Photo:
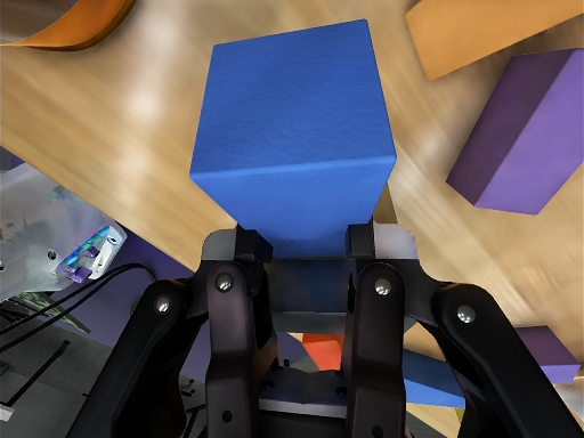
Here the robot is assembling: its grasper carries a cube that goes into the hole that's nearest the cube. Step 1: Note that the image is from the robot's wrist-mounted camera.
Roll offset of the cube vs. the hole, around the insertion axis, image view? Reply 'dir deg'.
ccw 2
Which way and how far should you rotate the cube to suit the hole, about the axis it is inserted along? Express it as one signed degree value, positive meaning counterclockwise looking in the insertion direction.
-2°
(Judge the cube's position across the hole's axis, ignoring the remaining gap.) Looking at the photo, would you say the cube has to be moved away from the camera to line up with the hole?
Yes
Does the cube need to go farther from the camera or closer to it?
Farther from the camera, by 2.4 mm.
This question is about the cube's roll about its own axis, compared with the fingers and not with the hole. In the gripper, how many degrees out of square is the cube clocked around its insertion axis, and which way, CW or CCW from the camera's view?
2° CCW
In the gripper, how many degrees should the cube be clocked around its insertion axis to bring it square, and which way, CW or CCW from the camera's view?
2° CW
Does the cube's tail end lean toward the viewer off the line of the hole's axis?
Yes
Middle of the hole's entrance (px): [313, 222]
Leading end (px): [311, 220]
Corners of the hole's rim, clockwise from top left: [278, 194], [350, 189], [358, 259], [269, 260]
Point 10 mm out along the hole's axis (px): [311, 210]
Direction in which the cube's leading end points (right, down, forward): [0.15, 0.36, 0.92]
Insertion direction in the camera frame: [0.17, 0.59, 0.79]
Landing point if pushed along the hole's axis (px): [312, 226]
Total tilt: 15 degrees
